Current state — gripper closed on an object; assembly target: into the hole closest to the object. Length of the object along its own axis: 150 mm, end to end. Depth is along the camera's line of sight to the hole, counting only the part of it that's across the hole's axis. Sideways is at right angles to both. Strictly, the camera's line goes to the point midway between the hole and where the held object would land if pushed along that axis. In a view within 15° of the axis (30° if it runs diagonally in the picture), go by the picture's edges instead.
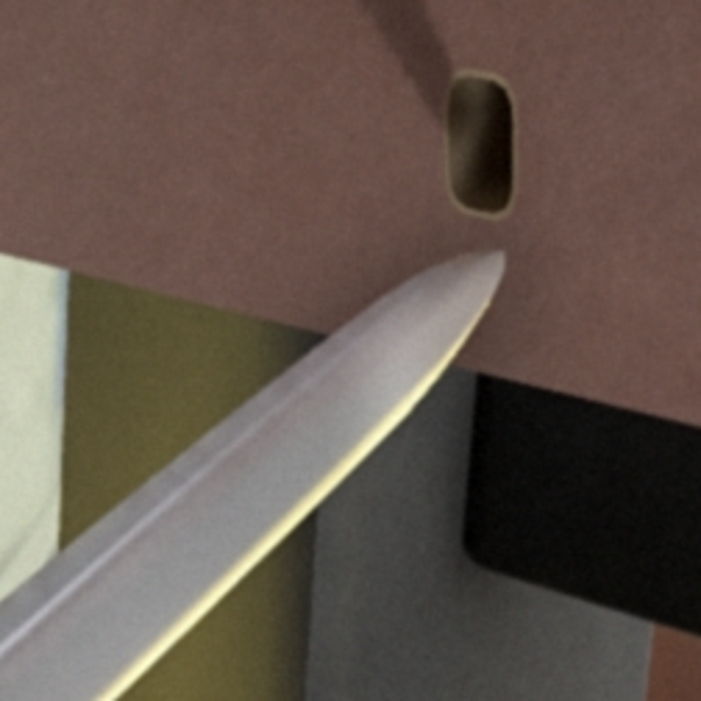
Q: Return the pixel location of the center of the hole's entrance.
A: (480, 145)

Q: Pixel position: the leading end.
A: (502, 259)

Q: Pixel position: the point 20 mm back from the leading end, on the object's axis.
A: (306, 433)

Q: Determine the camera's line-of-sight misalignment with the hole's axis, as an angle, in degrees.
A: 35

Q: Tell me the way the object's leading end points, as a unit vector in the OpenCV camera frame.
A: [0.40, -0.28, 0.87]

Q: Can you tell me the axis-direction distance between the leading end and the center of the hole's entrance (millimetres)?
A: 2.5

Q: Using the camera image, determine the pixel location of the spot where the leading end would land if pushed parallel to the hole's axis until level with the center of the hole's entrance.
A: (526, 239)

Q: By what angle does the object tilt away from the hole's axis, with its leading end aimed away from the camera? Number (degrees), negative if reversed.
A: 7

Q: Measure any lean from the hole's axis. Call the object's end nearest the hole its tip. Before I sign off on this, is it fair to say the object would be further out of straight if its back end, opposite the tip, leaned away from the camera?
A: No

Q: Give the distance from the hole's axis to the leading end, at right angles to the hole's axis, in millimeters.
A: 4.8

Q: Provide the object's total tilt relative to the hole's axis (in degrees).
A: 7
